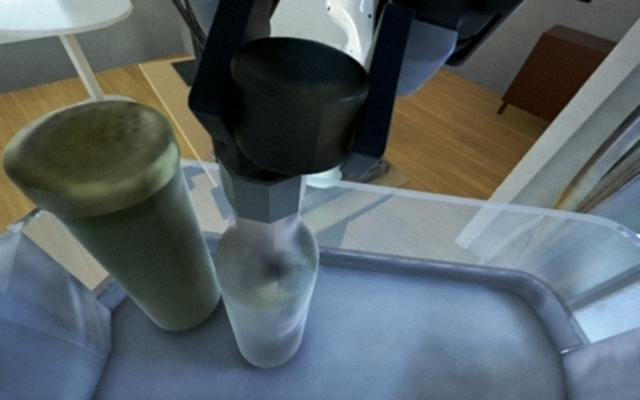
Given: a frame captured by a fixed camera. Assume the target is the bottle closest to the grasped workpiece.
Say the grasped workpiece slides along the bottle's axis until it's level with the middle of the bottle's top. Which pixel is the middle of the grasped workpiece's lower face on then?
[293, 155]
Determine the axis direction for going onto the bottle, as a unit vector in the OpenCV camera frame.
[-0.12, 0.65, 0.75]
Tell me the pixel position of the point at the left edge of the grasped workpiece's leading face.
[234, 131]
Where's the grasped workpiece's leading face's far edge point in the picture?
[293, 105]
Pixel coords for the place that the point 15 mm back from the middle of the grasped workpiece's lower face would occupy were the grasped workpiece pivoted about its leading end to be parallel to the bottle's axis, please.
[298, 83]
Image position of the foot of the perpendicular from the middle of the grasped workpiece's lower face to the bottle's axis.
[264, 134]
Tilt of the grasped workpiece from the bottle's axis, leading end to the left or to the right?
left
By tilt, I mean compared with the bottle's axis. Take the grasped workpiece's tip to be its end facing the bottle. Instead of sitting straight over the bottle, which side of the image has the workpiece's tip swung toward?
Left
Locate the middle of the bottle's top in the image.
[265, 153]
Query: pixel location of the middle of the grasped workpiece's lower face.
[294, 137]
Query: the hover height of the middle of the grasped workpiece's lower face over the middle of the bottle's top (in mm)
6 mm
